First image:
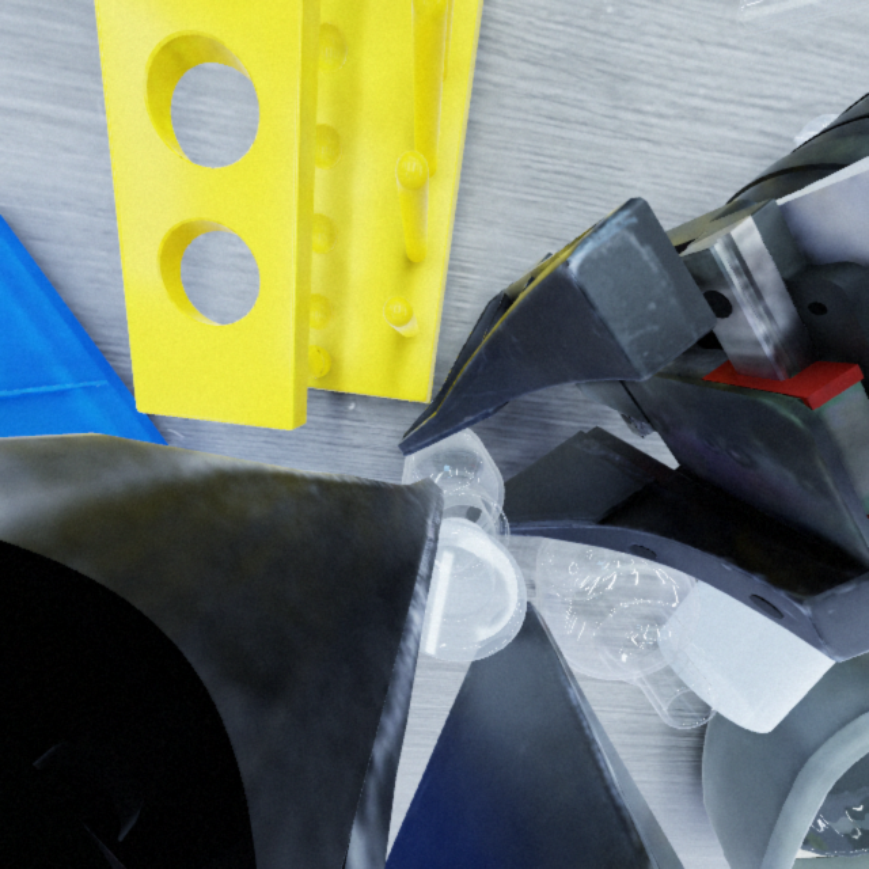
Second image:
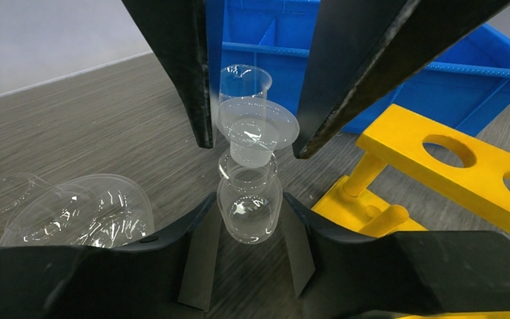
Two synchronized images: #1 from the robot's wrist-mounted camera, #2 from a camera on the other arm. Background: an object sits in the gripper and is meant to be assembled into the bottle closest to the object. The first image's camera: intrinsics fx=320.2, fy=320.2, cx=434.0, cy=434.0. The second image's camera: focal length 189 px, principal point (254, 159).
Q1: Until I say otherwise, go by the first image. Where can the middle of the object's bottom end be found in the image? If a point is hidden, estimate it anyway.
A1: (457, 548)
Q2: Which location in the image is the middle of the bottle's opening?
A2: (461, 537)
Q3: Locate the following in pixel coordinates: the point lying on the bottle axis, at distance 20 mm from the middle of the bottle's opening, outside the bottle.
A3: (470, 579)
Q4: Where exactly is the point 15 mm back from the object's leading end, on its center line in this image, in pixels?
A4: (450, 578)
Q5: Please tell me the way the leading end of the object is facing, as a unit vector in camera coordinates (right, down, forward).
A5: [0.19, -0.20, 0.96]
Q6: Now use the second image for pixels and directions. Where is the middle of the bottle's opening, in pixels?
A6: (247, 162)
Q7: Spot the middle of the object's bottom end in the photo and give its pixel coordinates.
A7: (250, 153)
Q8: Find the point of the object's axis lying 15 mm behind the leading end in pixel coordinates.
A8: (255, 130)
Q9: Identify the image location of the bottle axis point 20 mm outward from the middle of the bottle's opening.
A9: (246, 136)
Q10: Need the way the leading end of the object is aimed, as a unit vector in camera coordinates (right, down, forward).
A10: [-0.18, 0.72, 0.67]
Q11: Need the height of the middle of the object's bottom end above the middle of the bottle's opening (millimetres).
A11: 6.4 mm
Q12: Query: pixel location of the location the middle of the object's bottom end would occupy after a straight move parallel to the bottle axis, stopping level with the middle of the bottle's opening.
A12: (250, 160)
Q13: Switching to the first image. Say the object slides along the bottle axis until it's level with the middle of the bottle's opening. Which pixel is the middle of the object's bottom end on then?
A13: (455, 537)
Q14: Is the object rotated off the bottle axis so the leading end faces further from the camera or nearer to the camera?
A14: further
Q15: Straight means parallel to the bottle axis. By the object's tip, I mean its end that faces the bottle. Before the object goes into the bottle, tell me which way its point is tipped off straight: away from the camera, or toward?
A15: Away
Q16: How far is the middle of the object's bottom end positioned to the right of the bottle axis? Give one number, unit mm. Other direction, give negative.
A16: -2.1
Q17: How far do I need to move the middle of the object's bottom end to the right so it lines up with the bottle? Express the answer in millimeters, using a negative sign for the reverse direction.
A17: 2.1
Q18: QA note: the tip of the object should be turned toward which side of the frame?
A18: Left
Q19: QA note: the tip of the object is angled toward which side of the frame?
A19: Right
